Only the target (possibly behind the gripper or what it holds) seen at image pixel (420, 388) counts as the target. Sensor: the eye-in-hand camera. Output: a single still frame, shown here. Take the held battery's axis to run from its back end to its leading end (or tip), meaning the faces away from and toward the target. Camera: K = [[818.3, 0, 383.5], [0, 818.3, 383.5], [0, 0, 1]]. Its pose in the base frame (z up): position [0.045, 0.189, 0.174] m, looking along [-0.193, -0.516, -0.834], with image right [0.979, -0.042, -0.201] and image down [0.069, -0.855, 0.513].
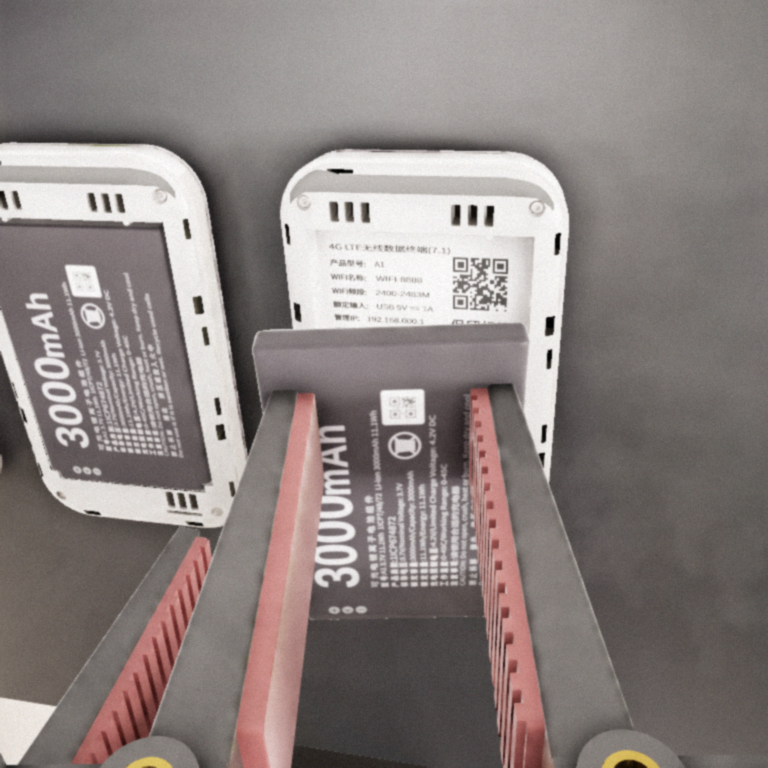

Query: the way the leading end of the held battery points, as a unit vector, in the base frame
[-0.19, 0.11, -0.98]
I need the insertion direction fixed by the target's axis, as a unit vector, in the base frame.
[0.00, 0.00, -1.00]
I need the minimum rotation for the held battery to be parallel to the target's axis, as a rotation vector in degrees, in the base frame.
[-6, -11, 0]
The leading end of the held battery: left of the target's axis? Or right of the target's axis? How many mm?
Right, 0.9 mm
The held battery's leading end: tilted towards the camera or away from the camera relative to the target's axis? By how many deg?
Towards, 3°
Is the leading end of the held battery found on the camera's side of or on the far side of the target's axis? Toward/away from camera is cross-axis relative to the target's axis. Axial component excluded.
Far side
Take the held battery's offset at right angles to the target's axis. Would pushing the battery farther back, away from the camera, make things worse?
Yes
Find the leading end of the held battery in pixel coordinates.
(396, 478)
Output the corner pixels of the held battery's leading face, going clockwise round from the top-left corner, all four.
(255, 328), (526, 319), (505, 593), (299, 598)
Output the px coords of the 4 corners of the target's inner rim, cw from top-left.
(304, 226), (536, 234), (520, 525), (331, 506)
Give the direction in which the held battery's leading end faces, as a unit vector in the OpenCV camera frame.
[0.01, -0.61, 0.80]
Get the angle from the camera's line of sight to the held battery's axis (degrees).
44°
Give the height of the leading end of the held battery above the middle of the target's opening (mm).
31.5 mm
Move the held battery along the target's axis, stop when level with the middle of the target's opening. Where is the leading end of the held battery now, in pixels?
(421, 398)
